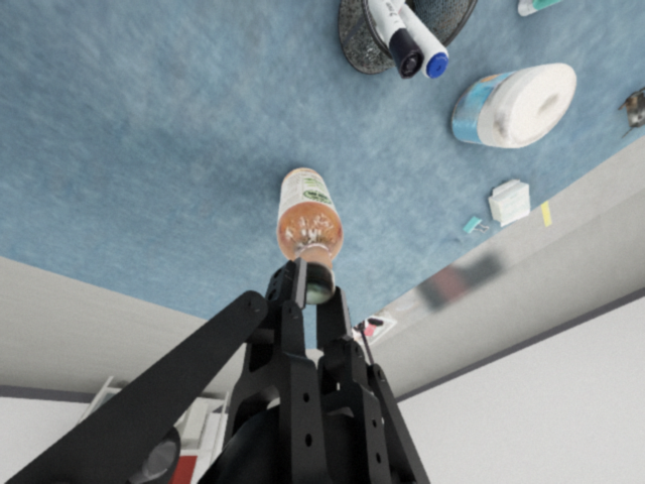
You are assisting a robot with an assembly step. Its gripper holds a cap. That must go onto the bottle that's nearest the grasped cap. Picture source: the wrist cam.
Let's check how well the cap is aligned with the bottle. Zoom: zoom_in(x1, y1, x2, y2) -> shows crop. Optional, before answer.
zoom_in(260, 230, 370, 340)
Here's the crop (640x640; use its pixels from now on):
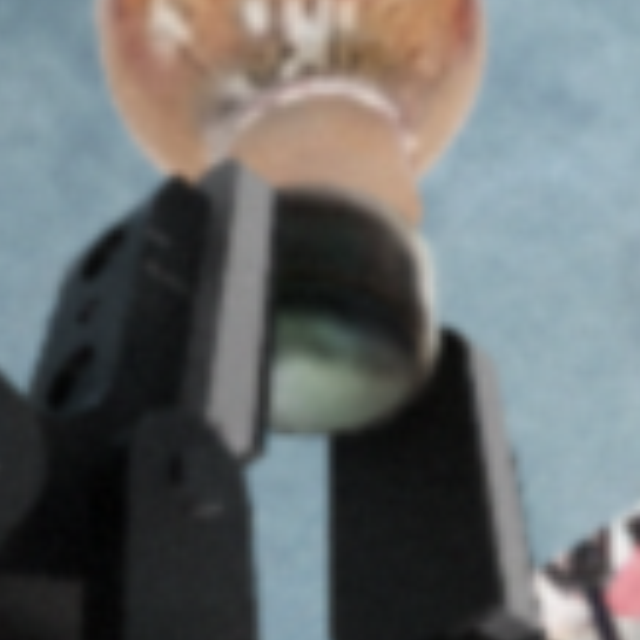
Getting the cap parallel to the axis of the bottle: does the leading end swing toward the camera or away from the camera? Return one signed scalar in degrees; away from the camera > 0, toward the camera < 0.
1
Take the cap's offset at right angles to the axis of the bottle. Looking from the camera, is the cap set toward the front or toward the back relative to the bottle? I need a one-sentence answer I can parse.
It is set toward the front.
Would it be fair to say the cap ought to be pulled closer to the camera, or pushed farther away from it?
pushed
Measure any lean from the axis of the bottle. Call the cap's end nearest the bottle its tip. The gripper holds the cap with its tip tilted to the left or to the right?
The tip is tilted to the right.
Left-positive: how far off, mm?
2.7 mm
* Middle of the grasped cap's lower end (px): (311, 269)
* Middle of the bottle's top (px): (325, 222)
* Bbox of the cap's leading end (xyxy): [188, 180, 431, 347]
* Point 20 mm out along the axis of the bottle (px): (343, 337)
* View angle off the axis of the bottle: 43°
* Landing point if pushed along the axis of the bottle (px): (302, 207)
